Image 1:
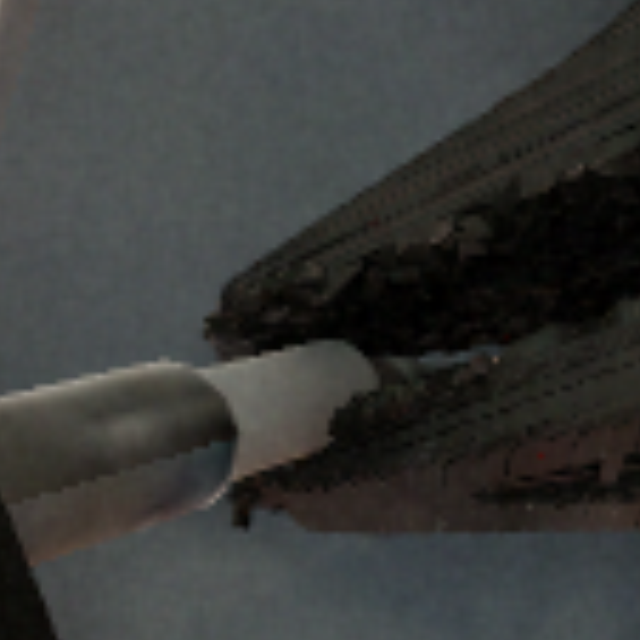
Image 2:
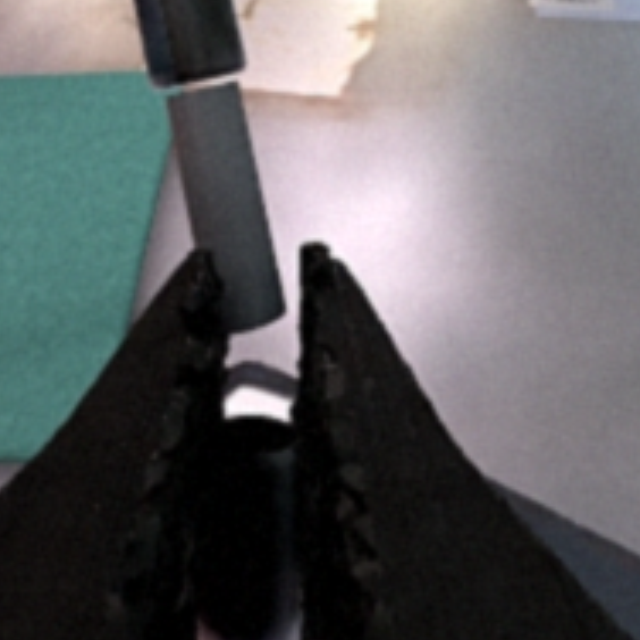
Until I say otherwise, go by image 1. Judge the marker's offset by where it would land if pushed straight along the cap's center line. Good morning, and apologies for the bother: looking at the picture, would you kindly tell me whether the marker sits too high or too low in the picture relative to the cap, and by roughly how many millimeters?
Too high, by 1 mm

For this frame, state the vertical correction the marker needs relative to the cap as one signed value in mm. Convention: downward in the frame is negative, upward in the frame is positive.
-1 mm

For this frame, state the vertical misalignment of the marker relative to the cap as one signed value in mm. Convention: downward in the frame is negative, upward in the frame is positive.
+1 mm

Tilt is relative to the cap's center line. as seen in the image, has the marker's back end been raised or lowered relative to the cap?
it's been lowered.

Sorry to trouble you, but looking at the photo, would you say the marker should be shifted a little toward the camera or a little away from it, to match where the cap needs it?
away

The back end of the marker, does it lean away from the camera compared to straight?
No

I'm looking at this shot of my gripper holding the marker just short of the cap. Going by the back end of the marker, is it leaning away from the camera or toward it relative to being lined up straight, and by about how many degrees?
Toward the camera, 8°

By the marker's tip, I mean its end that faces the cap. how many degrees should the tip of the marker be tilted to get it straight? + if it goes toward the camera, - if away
+8°
